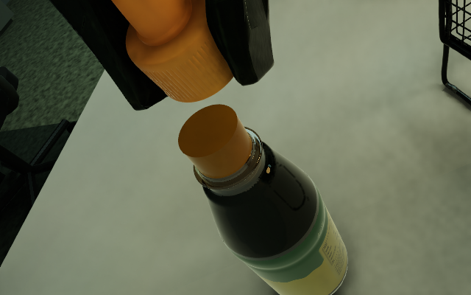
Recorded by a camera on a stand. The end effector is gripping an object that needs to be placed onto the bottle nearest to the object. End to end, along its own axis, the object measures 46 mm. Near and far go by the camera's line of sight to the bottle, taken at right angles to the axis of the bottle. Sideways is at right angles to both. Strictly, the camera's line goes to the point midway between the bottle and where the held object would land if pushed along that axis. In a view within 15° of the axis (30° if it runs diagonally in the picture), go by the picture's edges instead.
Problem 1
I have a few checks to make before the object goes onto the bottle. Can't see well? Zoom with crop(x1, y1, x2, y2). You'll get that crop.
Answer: crop(80, 0, 360, 280)
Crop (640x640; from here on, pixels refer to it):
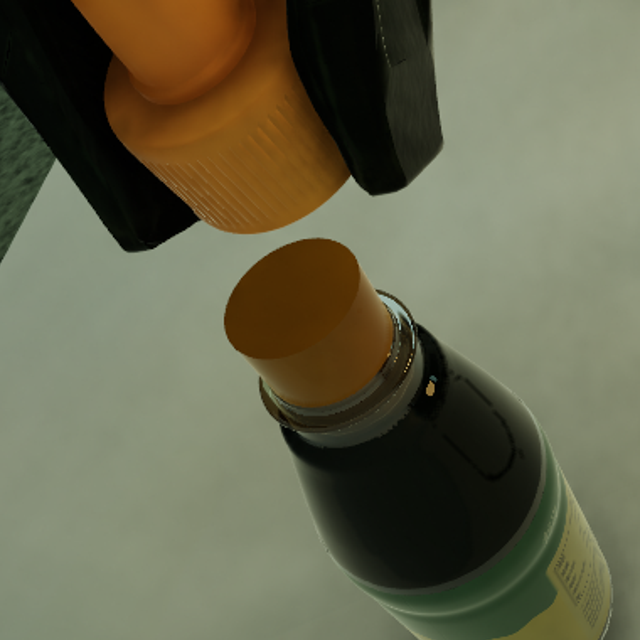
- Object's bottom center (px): (277, 136)
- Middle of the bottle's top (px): (290, 296)
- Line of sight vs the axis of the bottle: 49 degrees
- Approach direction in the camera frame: [0.40, 0.57, 0.72]
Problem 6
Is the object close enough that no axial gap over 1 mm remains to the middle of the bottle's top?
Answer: No
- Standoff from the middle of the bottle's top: 28.5 mm
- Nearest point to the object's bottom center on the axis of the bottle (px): (200, 176)
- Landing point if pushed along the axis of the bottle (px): (357, 263)
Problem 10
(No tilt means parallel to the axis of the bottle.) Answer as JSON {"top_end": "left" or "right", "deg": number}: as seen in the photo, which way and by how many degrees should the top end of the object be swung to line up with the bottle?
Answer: {"top_end": "right", "deg": 8}
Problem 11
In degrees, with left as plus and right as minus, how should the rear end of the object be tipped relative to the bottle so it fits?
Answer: -8°
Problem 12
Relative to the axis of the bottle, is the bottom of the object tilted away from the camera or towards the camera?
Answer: Away
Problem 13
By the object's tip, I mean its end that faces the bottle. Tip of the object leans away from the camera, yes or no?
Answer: Yes
